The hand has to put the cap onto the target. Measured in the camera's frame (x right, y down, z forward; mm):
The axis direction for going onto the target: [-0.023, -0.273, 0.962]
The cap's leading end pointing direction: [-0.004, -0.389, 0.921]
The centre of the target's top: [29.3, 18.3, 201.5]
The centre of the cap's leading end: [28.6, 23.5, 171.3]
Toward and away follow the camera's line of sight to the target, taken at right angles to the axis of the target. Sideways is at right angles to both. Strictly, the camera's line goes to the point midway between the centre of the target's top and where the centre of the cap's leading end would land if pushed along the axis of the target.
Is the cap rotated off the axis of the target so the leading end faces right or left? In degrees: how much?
Right, 4 deg
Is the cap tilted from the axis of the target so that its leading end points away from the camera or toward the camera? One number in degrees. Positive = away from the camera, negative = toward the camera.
-6
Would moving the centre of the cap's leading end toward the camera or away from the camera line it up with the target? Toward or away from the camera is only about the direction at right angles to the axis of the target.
Away
